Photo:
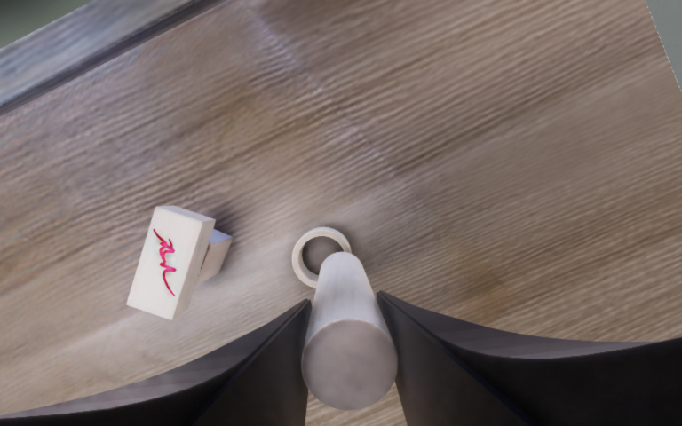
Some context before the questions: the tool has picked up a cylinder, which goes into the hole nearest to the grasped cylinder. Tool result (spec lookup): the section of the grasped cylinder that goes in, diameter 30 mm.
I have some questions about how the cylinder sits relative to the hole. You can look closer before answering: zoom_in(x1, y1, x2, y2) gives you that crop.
zoom_in(230, 200, 440, 410)
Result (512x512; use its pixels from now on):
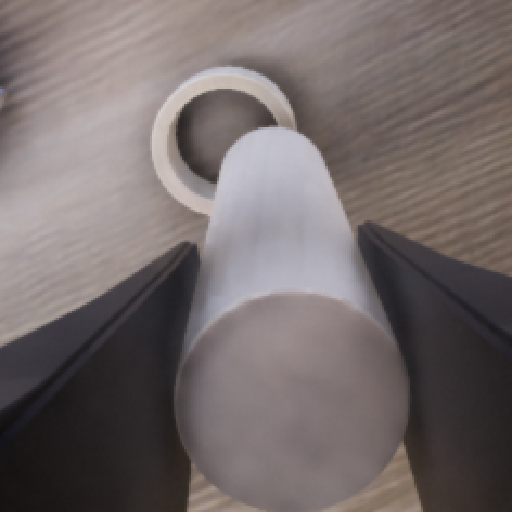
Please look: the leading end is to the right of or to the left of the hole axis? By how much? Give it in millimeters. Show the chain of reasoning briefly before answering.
Leading end at [273, 179], hole at [224, 145]
Gap along the axis ≈ 4.0 mm
Pushed straight in, it lands at [273, 175]
Its miss has a component of 53.4 px to the right
Scale that way ≈ 3.51 px/mm
Offset = 53.4 / 3.51 = 15.2 mm
So: 15.2 mm right
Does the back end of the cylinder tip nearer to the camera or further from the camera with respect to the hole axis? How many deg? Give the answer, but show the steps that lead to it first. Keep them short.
If it were straight, the cylinder would be seen about 17° from end-on
It's seen about 18° from end-on
Its back end leans 18 - 17 = 1° further from the camera, so its leading end points nearer to the camera
So: 1 deg further
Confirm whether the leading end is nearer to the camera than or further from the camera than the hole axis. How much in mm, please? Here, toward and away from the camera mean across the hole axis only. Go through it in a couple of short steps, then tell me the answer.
Leading end at [273, 179], hole at [224, 145]
Gap along the axis ≈ 4.0 mm
Pushed straight in, it lands at [273, 175]
Its miss has a component of 21.8 px further from the camera
Scale that way ≈ 3.44 px/mm
Offset = 21.8 / 3.44 = 6.3 mm
So: 6.3 mm further
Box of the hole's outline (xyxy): [165, 87, 282, 202]
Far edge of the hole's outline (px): [215, 202]
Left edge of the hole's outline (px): [165, 136]
